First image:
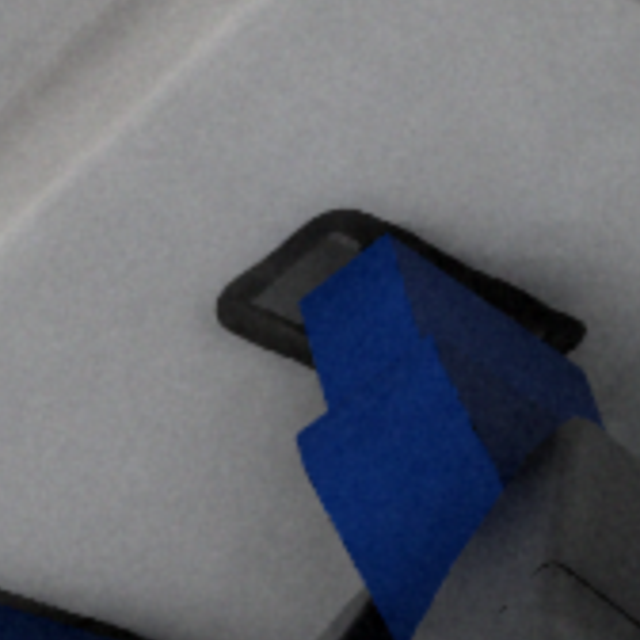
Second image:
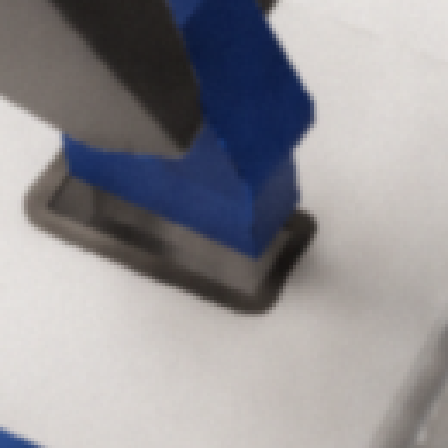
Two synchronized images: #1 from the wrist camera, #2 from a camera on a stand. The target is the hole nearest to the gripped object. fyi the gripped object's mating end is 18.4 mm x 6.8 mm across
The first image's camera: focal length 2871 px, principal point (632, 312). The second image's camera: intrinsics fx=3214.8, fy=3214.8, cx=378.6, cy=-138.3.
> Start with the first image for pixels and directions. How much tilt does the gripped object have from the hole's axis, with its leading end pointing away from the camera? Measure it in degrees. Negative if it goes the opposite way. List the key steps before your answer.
Leading end at (445, 337)
10 mm back along its center line: (486, 465)
If it were straight, that would be at (494, 471)
The difference has a component of 7.8 px towards the camera
At about 10.24 px/mm, that's 7.8 / 10.24 = 0.8 mm
Its tail end leans asin(0.8 / 10) = 5° that way, so its leading end points away from the camera
Answer: +5
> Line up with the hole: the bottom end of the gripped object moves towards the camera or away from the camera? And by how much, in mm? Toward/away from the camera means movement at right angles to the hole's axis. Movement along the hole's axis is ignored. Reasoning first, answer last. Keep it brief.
The first image: leading end at (445, 337), hole at (406, 323)
The second image: leading end at (184, 187), hole at (169, 218)
Let g be the gap along the axis, d the offset away from the first image's camera, and s the offset to the right in the first image
s ≈ 1.9 mm
In the first image it looks 1.5 mm out along the axis: 0.79 g + 0.61 d = 1.5
In the second image it looks 2.4 mm out along the axis: 0.55 g - 0.75 d + 0.38 s = 2.4
Solving: g = 2.3 mm, d = -0.5 mm
Answer: away, 0.5 mm
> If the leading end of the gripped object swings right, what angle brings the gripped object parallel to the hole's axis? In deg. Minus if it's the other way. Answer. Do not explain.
-2
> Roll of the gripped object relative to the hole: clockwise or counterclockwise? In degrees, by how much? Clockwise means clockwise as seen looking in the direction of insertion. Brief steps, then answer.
Across its leading end, its midline runs from (401, 370) to (490, 304)
Matched to the hole, that would run from (405, 372) to (486, 302)
So it's rolled about 5° clockwise
Answer: clockwise, 5°
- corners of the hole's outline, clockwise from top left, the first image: (243, 308), (334, 228), (558, 337), (470, 409)
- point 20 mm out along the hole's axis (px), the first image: (503, 598)
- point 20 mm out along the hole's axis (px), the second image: (158, 75)
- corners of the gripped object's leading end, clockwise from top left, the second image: (114, 116), (301, 200), (257, 260), (68, 174)
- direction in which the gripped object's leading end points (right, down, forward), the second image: [0.06, 0.67, 0.74]
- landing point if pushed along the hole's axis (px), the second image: (185, 203)
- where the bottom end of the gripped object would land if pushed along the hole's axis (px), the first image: (434, 306)
